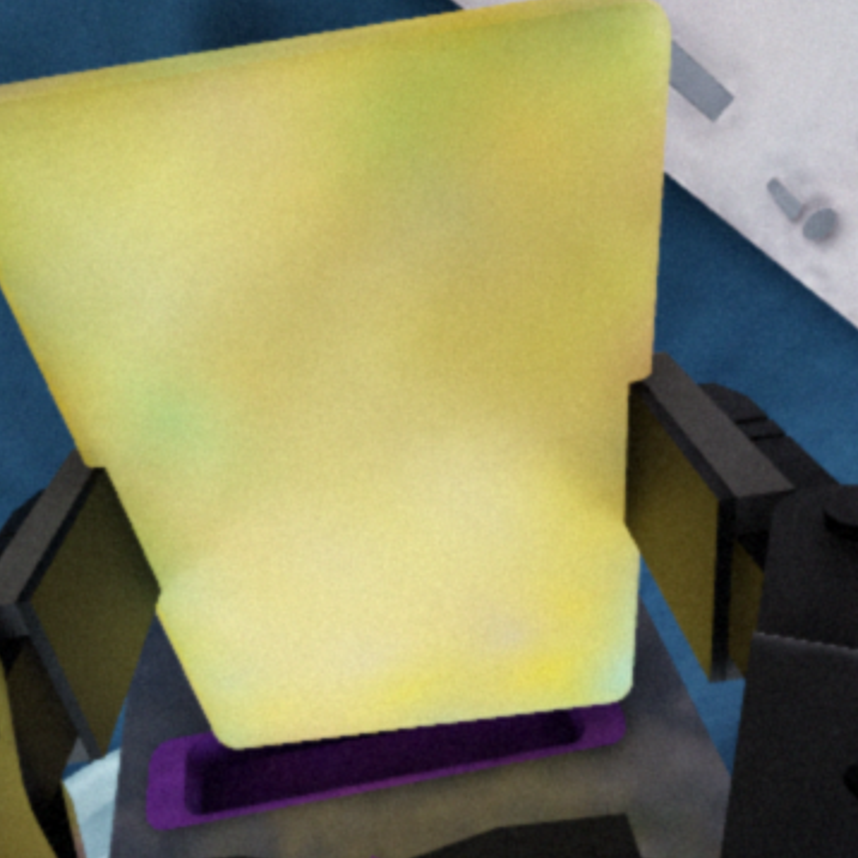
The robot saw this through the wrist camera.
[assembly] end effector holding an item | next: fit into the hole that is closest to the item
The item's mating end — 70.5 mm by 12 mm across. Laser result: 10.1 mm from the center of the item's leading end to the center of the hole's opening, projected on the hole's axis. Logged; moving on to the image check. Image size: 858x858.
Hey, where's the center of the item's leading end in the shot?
(418, 704)
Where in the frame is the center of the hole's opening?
(379, 741)
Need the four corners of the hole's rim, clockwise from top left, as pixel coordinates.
(186, 743), (564, 668), (590, 740), (182, 818)
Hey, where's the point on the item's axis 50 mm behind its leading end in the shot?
(375, 482)
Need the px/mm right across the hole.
5.5
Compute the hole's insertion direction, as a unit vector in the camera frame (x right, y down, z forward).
[0.17, 0.73, 0.66]
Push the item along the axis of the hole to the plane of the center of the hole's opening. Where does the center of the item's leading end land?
(424, 733)
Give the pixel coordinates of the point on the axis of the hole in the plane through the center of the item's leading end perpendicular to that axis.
(371, 712)
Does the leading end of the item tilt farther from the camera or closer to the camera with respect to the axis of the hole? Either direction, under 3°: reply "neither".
Closer
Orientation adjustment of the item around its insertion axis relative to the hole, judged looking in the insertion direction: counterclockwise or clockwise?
counterclockwise
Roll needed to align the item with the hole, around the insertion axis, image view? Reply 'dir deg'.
ccw 5
